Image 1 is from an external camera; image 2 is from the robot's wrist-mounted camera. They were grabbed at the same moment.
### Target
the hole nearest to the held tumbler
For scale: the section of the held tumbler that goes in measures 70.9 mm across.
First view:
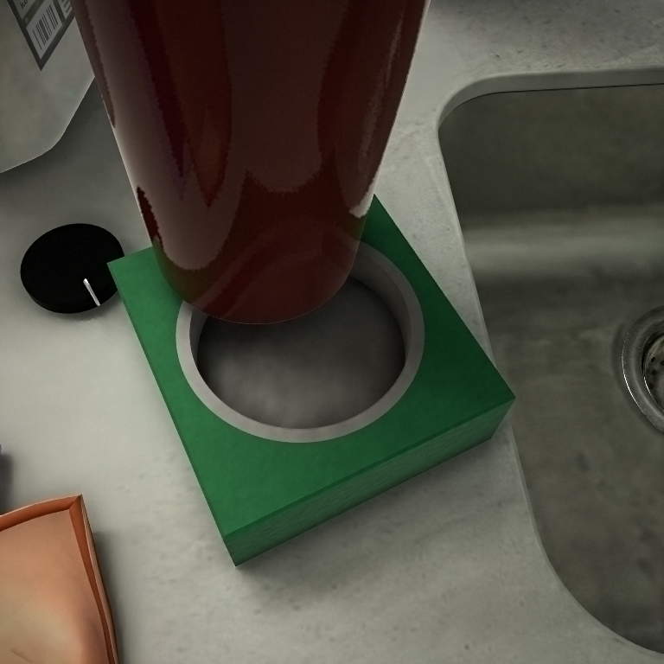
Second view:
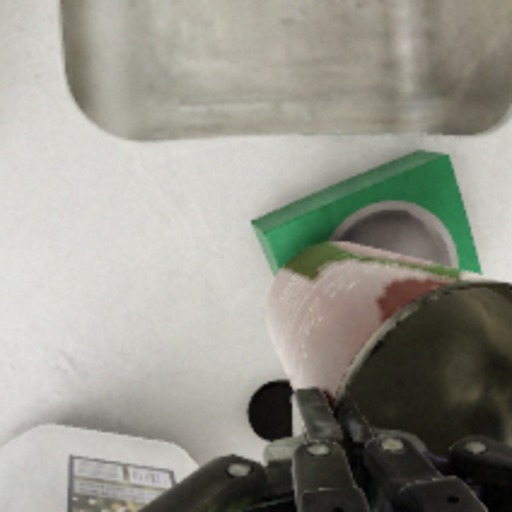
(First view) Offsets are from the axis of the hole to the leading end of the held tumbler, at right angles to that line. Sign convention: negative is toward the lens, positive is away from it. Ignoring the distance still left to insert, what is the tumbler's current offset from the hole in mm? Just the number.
33

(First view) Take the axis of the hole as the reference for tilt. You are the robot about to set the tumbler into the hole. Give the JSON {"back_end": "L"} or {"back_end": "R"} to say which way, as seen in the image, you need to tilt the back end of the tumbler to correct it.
{"back_end": "L"}

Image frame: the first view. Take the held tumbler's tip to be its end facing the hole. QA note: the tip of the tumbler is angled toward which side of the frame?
Left

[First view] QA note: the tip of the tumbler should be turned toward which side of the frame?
Right

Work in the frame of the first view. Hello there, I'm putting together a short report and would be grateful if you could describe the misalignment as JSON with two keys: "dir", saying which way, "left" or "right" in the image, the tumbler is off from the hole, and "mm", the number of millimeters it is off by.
{"dir": "left", "mm": 13}
